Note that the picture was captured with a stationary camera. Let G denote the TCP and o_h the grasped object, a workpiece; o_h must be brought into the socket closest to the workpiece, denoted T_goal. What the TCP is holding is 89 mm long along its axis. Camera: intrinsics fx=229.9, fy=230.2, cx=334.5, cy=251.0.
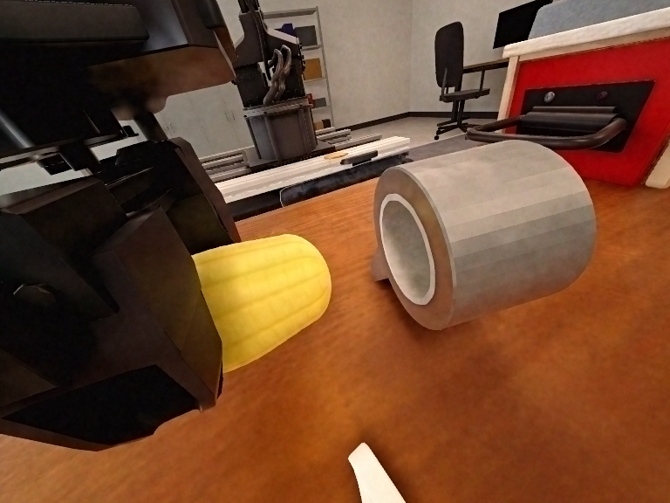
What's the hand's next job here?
Swing the workpiece's rear end 4.8 deg toward the top of the picture and 6.2 deg to the far side, pivoting on its leading end. Shift the workpiece 0.7 mm to the far side. Then push it straight in.
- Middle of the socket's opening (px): (401, 249)
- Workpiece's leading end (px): (327, 268)
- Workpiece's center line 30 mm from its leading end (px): (234, 302)
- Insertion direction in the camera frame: [0.96, -0.25, 0.10]
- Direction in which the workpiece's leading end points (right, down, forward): [0.92, -0.32, 0.21]
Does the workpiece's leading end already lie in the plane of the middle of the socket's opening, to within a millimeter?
No
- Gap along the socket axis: 26.2 mm
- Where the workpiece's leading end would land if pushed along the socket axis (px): (402, 248)
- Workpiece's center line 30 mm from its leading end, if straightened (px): (235, 293)
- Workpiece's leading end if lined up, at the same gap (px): (327, 269)
